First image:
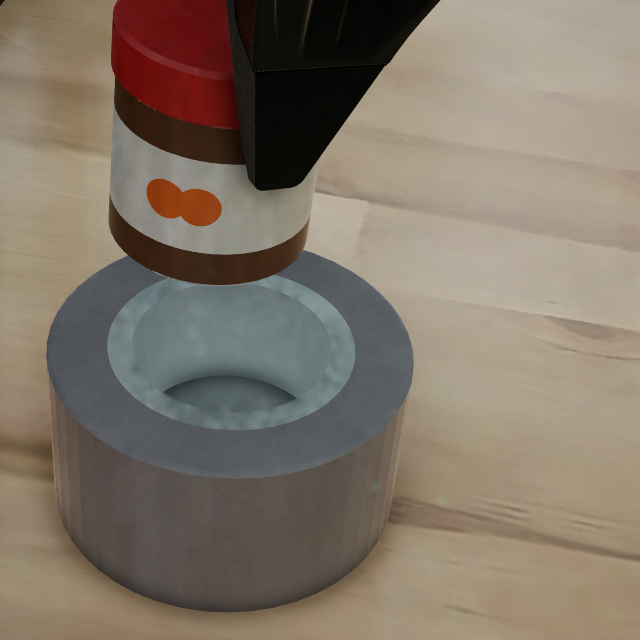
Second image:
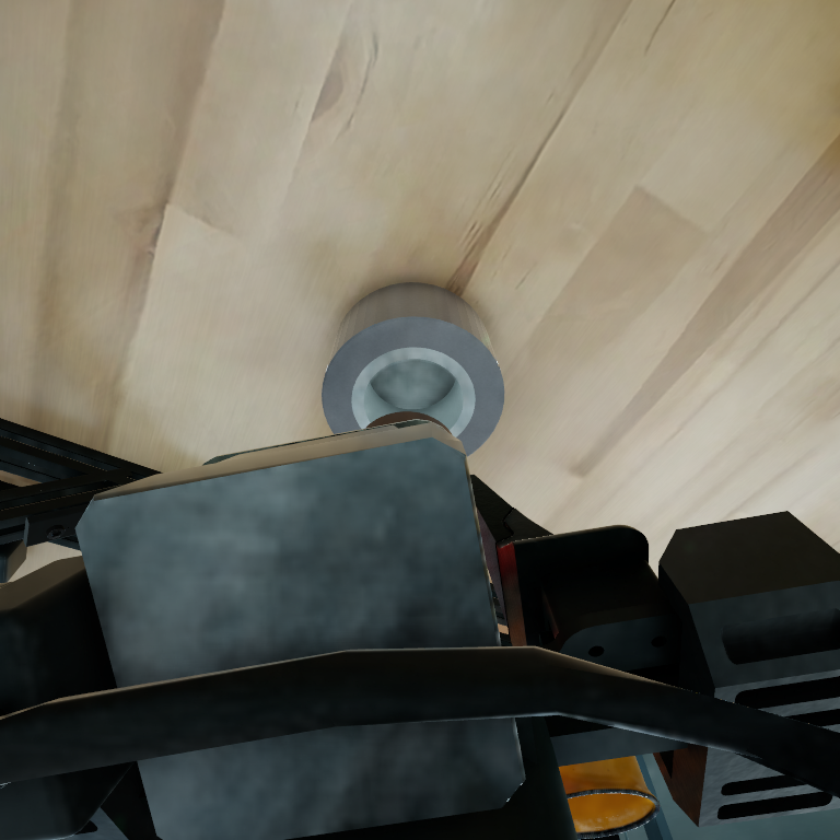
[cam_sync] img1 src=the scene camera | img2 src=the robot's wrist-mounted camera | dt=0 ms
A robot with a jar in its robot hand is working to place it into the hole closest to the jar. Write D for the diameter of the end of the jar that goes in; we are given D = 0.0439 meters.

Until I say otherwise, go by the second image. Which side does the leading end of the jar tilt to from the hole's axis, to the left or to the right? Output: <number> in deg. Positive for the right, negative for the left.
-0.8

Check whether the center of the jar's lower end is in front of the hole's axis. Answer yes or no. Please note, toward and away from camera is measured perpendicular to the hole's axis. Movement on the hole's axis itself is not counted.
No
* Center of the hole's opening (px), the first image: [232, 343]
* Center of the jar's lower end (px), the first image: [207, 230]
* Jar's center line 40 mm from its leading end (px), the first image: [224, 71]
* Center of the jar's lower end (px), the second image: [405, 453]
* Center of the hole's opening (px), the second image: [413, 403]
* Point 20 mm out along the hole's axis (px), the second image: [414, 427]
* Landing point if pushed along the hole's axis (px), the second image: [405, 413]
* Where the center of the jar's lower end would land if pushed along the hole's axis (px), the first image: [204, 336]

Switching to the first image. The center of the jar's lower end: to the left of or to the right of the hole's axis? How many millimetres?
Left, 6.6 mm
